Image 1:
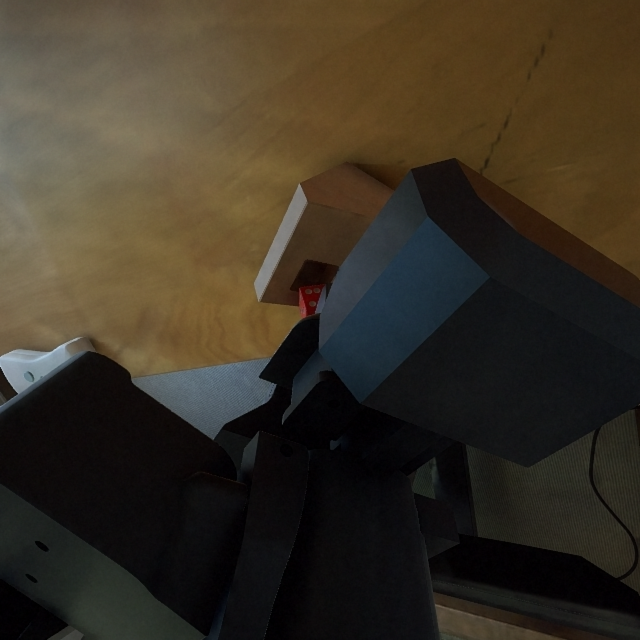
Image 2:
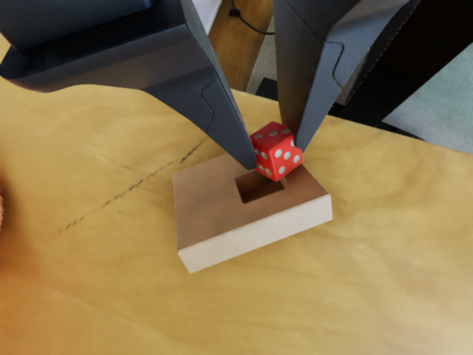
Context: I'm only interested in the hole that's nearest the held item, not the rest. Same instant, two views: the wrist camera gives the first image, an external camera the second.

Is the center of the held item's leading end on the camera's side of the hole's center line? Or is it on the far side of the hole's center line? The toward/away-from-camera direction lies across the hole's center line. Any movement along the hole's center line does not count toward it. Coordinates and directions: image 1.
far side
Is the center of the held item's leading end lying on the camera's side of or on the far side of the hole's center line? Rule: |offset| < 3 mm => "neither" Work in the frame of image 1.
far side
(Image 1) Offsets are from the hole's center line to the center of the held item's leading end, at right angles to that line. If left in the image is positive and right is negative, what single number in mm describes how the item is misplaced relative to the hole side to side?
+2.9 mm
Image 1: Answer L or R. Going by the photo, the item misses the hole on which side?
L
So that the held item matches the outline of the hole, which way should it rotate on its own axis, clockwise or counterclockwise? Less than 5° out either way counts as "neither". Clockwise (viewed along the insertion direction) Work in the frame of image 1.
clockwise
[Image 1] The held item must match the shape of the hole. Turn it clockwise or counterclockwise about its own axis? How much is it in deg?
clockwise, 24°
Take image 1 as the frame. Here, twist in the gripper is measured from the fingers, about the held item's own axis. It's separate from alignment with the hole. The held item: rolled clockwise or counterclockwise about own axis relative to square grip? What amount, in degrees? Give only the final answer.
counterclockwise, 29°
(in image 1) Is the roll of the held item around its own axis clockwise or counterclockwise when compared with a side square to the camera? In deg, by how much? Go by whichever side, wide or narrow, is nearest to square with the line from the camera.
clockwise, 13°
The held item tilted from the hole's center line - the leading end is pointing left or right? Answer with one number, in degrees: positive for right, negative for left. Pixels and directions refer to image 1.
2
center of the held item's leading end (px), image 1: (314, 296)
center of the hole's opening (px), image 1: (314, 278)
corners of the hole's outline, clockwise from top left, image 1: (305, 259), (341, 265), (322, 295), (288, 291)
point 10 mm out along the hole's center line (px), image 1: (320, 294)
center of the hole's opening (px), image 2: (260, 182)
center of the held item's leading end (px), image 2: (277, 165)
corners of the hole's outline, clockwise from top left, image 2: (232, 178), (275, 163), (292, 185), (243, 204)
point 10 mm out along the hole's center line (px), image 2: (254, 161)
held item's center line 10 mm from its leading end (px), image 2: (273, 144)
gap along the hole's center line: 2.0 mm
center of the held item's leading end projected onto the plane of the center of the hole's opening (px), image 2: (278, 169)
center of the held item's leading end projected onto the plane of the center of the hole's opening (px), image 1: (313, 293)
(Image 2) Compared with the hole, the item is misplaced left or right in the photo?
Right
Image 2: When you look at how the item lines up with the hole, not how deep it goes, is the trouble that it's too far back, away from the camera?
Yes
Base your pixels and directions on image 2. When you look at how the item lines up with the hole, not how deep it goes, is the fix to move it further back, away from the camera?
No
